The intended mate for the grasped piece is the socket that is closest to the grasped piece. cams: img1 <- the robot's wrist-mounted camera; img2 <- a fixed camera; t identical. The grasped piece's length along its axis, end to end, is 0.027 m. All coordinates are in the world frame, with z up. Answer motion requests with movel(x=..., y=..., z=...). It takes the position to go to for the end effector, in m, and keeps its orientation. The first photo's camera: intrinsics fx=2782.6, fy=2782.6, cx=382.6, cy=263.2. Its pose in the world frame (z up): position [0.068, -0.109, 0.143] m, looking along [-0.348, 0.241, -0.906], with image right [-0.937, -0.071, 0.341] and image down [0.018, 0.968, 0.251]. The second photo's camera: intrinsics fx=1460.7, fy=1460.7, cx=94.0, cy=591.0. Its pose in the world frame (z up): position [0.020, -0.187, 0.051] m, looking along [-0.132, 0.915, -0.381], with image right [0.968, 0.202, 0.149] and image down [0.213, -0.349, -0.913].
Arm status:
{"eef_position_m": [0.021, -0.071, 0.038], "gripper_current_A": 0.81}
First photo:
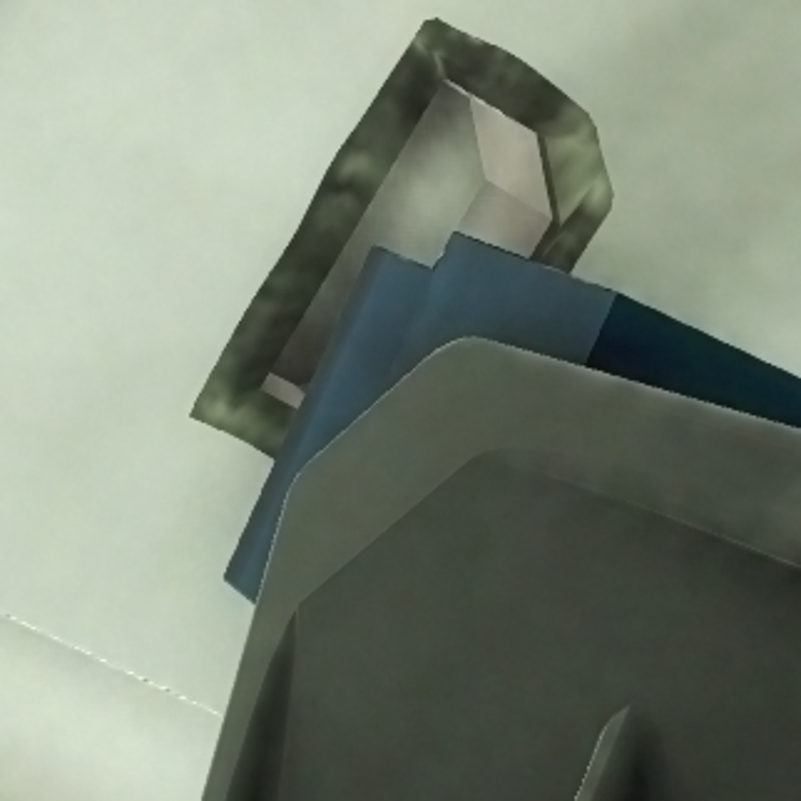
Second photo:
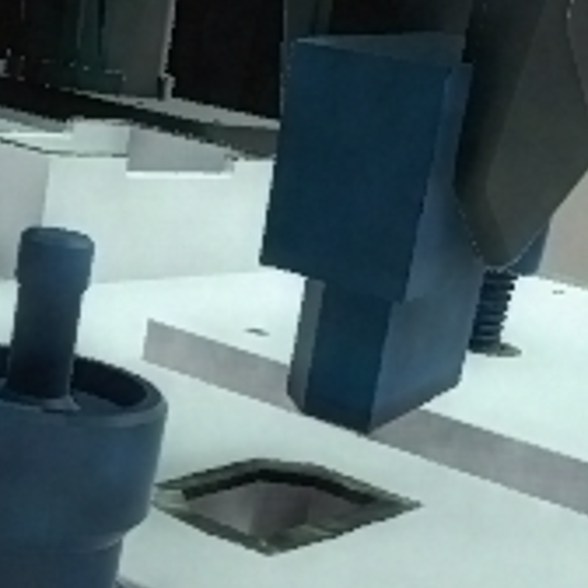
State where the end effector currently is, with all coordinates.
[0.021, -0.071, 0.038]
